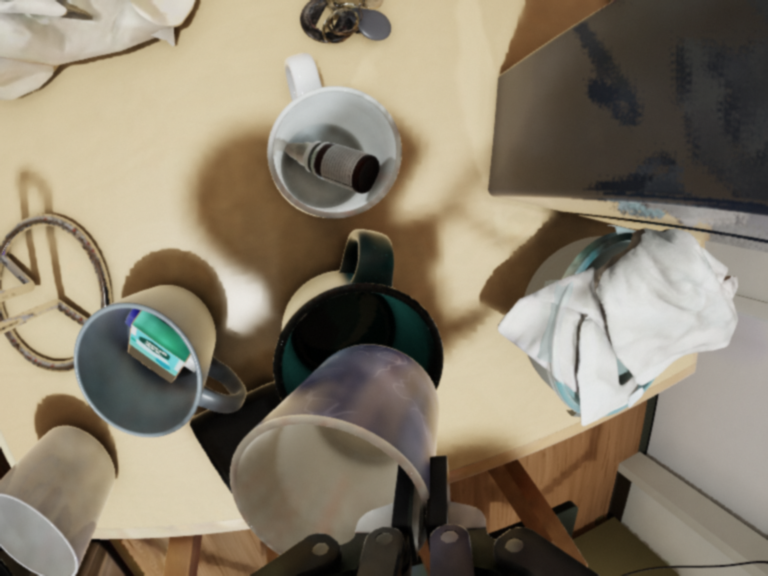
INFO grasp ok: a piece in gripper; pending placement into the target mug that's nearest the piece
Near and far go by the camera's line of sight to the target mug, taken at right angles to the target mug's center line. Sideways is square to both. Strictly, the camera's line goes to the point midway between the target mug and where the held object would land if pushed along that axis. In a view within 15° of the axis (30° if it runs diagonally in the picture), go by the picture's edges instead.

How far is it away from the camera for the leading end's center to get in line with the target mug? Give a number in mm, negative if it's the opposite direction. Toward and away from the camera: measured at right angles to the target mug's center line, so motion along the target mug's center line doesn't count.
-16.0
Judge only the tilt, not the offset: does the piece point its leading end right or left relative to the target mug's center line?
right
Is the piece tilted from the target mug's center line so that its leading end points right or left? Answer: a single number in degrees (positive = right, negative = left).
+20
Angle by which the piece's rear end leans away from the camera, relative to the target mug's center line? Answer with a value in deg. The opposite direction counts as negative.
-12
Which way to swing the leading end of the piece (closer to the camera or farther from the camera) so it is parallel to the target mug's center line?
closer
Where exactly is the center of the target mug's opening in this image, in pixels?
(362, 369)
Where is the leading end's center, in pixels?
(372, 406)
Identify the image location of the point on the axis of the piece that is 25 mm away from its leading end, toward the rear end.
(363, 427)
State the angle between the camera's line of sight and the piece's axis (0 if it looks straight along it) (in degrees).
27
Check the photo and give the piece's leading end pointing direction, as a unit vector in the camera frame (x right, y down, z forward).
[0.17, -0.14, 0.98]
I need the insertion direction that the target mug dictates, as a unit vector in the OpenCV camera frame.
[-0.23, -0.18, 0.96]
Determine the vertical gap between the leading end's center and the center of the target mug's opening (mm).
17.3
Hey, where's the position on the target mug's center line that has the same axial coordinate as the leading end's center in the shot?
(368, 381)
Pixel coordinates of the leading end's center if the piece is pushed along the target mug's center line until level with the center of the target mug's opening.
(366, 394)
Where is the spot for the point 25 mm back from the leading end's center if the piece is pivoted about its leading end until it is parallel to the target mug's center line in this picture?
(383, 428)
